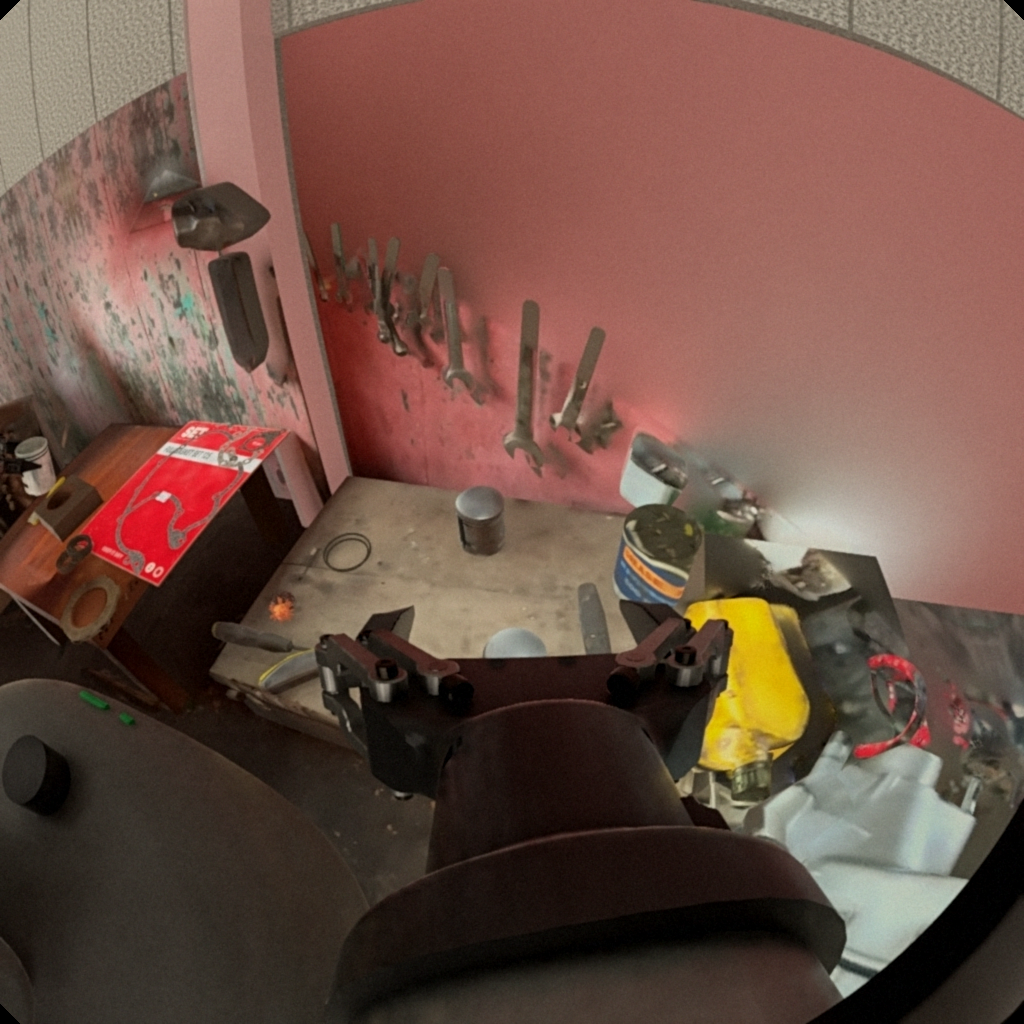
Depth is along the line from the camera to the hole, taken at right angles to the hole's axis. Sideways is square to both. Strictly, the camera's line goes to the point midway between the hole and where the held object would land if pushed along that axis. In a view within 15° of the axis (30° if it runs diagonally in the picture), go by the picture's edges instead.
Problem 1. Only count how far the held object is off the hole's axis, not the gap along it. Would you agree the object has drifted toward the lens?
No
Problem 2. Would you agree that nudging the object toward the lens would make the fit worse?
No
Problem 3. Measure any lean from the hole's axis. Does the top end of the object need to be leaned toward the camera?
No
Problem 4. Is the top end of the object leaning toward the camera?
Yes
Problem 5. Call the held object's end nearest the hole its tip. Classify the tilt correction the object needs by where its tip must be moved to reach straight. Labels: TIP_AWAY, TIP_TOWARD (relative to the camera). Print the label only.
TIP_TOWARD
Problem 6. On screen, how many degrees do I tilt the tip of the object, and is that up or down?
16°, up
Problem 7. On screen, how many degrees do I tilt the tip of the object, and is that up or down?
16°, up
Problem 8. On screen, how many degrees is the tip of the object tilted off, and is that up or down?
16°, down
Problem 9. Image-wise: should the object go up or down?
Up
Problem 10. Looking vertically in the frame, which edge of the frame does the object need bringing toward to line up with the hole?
The top edge
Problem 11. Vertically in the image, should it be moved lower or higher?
Higher
